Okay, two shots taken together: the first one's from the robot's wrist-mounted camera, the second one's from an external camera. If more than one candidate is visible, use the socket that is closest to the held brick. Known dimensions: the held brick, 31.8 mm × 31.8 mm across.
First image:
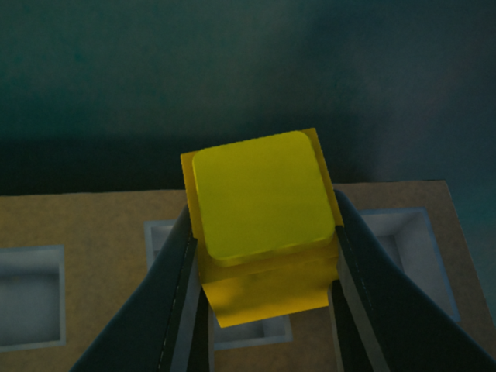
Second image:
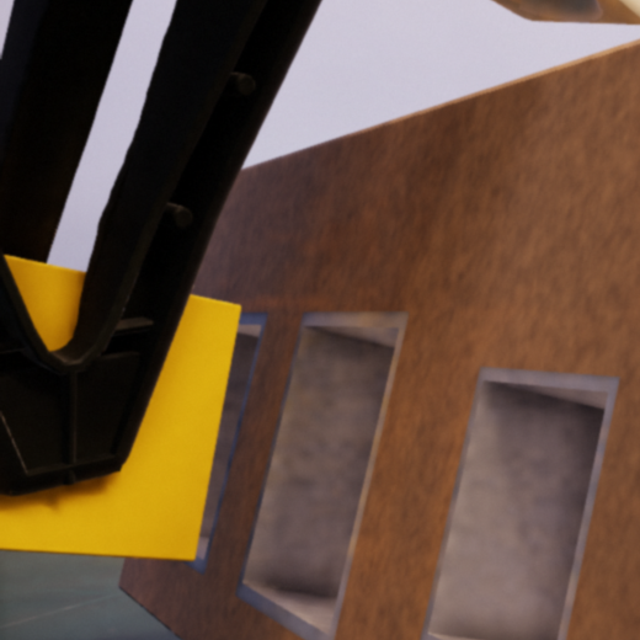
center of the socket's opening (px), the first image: (217, 280)
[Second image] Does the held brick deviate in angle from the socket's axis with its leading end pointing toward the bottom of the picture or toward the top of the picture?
up
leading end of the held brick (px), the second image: (153, 421)
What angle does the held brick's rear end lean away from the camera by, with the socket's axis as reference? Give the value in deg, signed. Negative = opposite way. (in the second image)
-17
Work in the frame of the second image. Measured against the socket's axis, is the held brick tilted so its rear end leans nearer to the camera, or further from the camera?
nearer
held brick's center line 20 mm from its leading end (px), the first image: (264, 233)
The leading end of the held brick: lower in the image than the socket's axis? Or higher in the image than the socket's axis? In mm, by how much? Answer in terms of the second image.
1 mm higher
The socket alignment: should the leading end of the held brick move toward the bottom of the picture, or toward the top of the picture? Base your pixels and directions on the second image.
down
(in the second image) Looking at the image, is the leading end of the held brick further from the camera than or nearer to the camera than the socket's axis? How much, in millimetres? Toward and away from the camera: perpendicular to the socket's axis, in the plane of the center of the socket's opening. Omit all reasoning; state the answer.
10 mm further
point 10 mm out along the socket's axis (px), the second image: (241, 450)
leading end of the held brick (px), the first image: (267, 260)
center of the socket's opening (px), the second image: (315, 464)
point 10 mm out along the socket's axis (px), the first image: (223, 269)
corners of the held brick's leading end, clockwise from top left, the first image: (202, 220), (309, 199), (337, 304), (220, 328)
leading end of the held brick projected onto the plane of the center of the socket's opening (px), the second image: (292, 448)
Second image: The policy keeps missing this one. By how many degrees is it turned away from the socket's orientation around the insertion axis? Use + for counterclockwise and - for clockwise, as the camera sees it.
2°
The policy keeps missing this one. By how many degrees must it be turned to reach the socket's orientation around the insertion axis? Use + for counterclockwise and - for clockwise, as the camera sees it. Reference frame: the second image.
-2°
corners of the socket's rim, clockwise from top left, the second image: (304, 325), (399, 327), (328, 635), (242, 583)
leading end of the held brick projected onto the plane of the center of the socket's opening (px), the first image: (251, 281)
